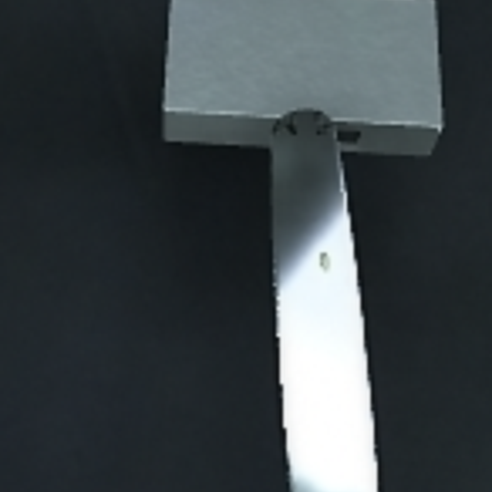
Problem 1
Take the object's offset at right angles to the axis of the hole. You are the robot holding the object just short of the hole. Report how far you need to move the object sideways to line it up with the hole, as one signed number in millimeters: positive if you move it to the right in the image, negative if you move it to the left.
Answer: +4.1 mm
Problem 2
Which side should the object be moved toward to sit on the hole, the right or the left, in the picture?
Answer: right
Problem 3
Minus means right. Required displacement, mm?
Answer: -4.1 mm
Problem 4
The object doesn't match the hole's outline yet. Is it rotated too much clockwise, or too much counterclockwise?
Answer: It's rotated too much counterclockwise.
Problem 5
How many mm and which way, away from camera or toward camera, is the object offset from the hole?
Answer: 10.0 mm toward the camera.
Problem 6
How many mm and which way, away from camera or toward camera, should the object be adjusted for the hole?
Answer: 10.0 mm away from the camera.
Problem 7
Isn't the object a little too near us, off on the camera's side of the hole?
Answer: Yes
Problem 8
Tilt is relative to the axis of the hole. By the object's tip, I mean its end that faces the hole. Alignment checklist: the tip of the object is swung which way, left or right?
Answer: left
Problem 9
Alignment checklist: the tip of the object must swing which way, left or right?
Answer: right
